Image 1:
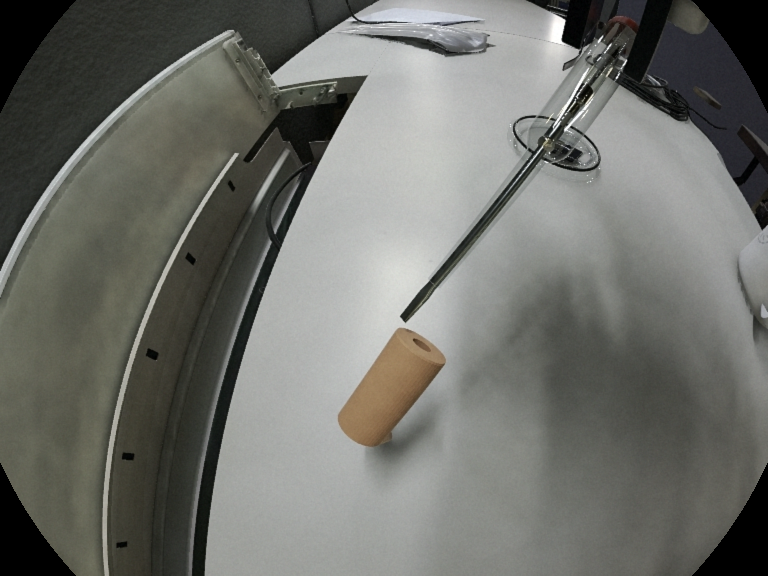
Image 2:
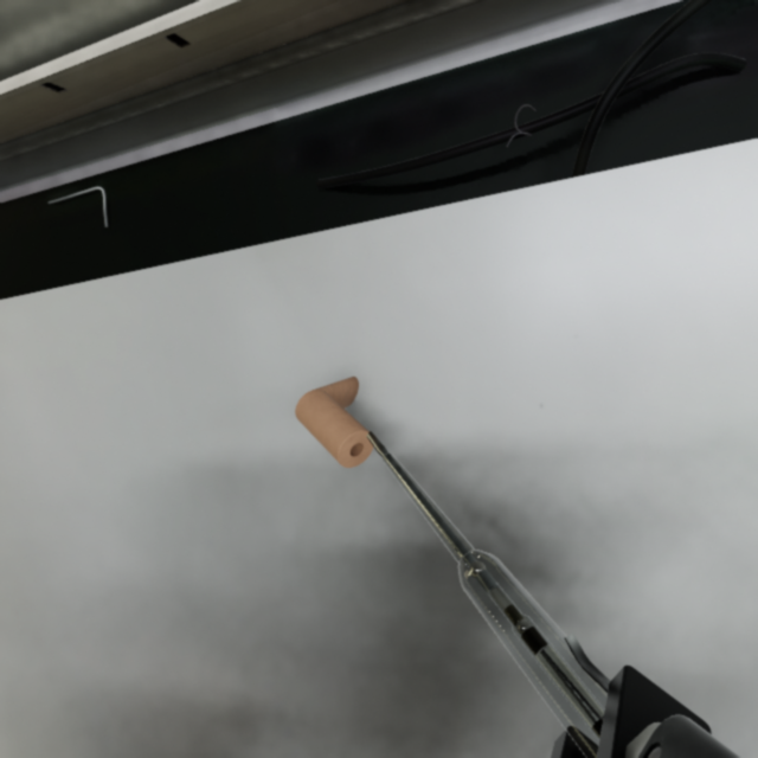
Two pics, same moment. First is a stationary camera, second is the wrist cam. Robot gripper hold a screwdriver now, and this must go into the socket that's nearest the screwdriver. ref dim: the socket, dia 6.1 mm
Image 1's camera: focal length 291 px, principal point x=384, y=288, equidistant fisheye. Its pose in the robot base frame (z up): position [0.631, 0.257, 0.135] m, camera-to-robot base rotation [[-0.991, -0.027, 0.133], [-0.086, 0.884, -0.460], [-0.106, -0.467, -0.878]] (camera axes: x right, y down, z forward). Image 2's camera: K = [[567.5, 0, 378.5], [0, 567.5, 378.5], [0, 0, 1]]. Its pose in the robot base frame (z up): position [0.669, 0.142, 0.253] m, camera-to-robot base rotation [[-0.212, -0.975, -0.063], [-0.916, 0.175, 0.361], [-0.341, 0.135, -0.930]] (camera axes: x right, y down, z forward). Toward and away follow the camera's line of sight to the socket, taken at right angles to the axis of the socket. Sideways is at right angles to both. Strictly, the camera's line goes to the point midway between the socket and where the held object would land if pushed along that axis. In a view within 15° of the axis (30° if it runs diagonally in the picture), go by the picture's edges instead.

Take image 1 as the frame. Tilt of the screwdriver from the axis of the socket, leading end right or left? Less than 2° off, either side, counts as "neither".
Left
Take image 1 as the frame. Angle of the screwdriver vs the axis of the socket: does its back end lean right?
Yes
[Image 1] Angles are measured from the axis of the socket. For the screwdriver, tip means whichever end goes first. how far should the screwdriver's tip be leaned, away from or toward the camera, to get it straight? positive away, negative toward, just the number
-2.0°
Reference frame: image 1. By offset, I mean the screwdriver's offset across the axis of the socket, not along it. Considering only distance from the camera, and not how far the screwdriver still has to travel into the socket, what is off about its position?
It is too far from the camera
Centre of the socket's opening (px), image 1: x=421, y=345
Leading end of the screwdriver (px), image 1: x=402, y=319
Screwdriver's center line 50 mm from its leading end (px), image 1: x=516, y=181
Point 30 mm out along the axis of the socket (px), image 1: x=483, y=253
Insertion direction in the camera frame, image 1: [-0.52, 0.83, 0.19]
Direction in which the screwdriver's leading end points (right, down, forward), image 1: [-0.61, 0.75, 0.24]
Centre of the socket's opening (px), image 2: x=356, y=449
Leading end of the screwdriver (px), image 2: x=368, y=433
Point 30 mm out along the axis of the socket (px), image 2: x=404, y=496
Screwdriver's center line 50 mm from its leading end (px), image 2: x=447, y=531
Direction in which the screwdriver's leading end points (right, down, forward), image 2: [-0.52, -0.56, 0.65]
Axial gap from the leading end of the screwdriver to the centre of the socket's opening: 2.5 mm
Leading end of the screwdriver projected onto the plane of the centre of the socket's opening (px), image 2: x=364, y=430
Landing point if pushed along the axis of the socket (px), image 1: x=398, y=326
